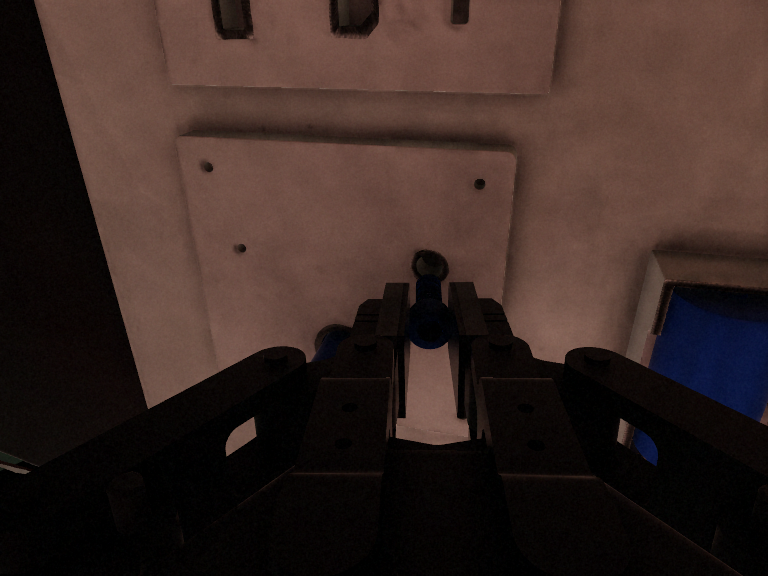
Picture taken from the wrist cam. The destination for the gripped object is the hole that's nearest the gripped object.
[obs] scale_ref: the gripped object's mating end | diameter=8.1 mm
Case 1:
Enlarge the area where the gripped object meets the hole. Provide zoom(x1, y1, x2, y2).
zoom(370, 230, 480, 340)
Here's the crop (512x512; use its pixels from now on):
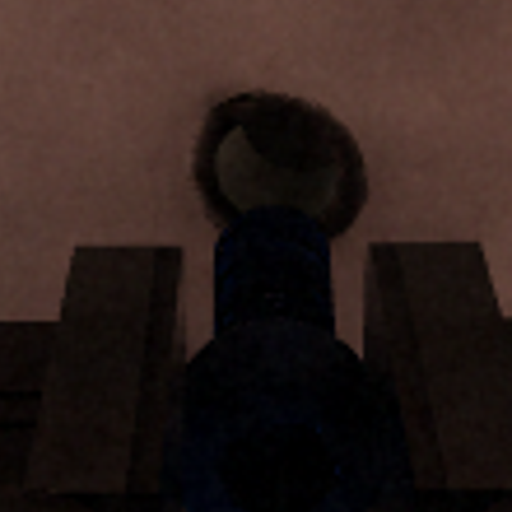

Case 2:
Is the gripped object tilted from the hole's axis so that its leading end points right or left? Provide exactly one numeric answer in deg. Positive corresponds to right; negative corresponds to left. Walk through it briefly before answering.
Leading end at [271, 253]
20 mm back along its center line: [275, 402]
If it were straight, that would be at [217, 397]
The difference has a component of 56.2 px right
At about 15.87 px/mm, that's 56.2 / 15.87 = 3.5 mm
Its rear end leans asin(3.5 / 20) = 10° that way, so its leading end points left
Answer: -10

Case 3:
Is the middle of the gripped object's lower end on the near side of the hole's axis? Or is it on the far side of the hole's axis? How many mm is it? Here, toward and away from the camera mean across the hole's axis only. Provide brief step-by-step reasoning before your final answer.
Leading end at [271, 253], hole at [275, 173]
Gap along the axis ≈ 4.2 mm
Pushed straight in, it lands at [281, 226]
Its miss has a component of 47.2 px to the far side
Scale that way ≈ 12.44 px/mm
Offset = 47.2 / 12.44 = 3.8 mm
Answer: far side, 3.8 mm
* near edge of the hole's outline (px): [296, 121]
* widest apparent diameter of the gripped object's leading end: 117 px
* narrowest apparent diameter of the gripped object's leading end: 102 px
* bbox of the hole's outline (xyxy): [215, 116, 337, 229]
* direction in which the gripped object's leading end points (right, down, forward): [0.06, -0.48, 0.88]
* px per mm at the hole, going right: 14.2
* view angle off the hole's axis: 27 degrees
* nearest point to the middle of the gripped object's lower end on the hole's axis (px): [265, 199]
